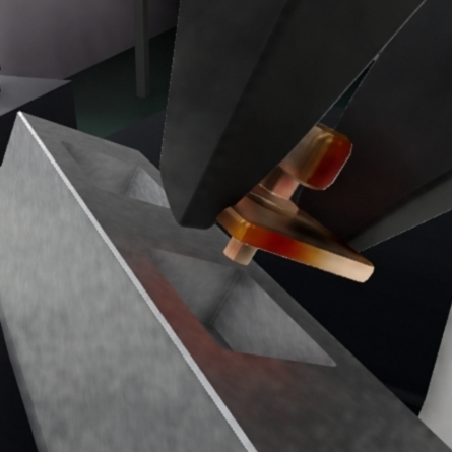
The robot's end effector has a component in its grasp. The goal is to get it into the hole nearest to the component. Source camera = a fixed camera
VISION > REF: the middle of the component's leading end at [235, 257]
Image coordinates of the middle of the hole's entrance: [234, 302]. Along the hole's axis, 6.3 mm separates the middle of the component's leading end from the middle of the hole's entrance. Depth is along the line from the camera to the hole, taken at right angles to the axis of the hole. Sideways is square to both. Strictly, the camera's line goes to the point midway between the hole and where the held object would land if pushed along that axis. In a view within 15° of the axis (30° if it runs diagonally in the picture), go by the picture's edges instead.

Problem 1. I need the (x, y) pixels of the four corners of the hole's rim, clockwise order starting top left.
[139, 244], [243, 269], [340, 367], [220, 349]

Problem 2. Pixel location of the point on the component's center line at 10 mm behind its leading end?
[275, 190]

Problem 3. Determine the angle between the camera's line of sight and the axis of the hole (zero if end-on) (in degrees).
71 degrees

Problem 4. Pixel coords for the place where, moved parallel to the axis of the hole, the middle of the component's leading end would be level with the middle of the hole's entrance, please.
[213, 296]

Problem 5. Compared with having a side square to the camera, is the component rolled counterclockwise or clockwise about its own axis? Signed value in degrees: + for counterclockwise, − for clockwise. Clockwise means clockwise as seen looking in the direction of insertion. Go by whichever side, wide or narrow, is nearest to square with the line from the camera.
+35

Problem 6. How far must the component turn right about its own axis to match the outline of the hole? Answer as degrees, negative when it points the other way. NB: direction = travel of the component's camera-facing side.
+7

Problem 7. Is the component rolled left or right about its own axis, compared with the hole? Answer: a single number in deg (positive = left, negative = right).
+7

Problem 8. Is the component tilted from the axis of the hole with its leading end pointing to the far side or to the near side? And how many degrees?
Near side, 1 degree

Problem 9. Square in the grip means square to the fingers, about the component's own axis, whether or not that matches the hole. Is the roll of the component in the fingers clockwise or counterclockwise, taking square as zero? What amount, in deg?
Clockwise, 6 degrees

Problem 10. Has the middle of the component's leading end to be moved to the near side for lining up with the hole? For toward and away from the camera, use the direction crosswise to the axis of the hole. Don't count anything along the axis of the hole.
No

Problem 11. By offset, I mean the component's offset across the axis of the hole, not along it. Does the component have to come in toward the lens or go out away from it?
out

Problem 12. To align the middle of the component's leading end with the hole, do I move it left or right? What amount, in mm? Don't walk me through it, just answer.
Right, 3 mm

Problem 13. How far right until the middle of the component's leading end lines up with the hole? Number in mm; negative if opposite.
+3
